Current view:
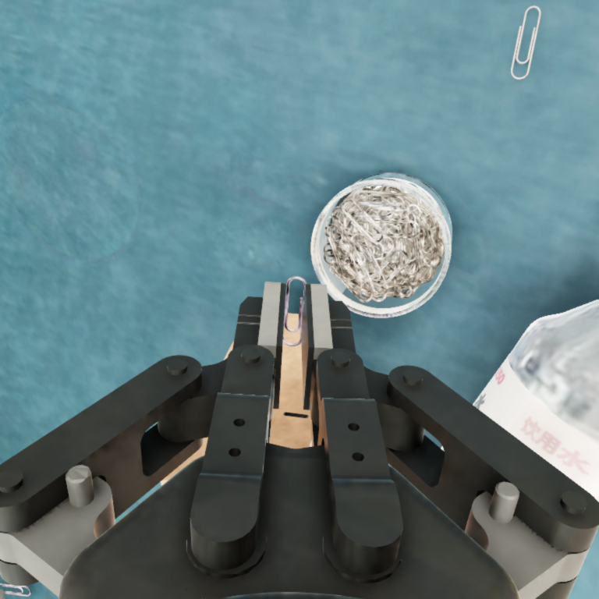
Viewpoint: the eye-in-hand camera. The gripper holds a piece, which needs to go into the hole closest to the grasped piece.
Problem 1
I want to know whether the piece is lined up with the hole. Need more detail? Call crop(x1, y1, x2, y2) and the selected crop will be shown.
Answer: crop(140, 220, 360, 440)
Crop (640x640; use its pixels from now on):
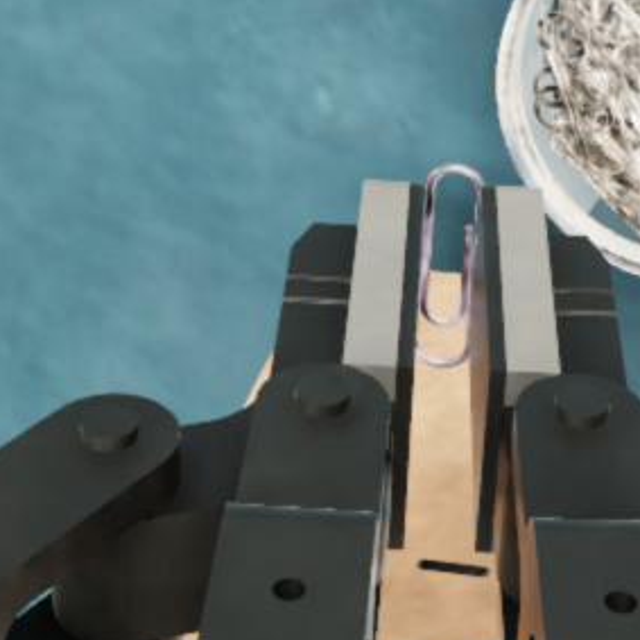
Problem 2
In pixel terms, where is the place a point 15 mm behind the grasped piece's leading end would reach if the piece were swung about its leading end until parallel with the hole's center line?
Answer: [432, 259]
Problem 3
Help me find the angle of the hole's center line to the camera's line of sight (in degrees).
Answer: 47
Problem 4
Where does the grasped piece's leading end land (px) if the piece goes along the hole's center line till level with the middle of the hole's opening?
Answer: [450, 550]
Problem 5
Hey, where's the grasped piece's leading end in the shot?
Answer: [439, 366]
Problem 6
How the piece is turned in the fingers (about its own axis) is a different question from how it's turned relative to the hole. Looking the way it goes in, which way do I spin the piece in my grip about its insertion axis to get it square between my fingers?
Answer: Counterclockwise
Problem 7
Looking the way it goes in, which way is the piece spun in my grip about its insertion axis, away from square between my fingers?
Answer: Clockwise
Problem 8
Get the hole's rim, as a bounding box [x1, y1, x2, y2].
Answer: [420, 559, 485, 576]
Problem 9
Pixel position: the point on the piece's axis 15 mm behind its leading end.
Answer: [446, 265]
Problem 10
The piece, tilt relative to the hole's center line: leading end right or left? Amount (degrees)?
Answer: 6° left
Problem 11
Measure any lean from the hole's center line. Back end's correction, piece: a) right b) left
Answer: b
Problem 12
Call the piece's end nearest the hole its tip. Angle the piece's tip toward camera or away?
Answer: toward
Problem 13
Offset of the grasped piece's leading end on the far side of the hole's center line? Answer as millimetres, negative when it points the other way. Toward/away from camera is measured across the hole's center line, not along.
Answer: 3.2
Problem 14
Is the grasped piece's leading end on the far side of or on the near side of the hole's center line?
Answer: far side
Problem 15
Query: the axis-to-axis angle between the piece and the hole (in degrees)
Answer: 7
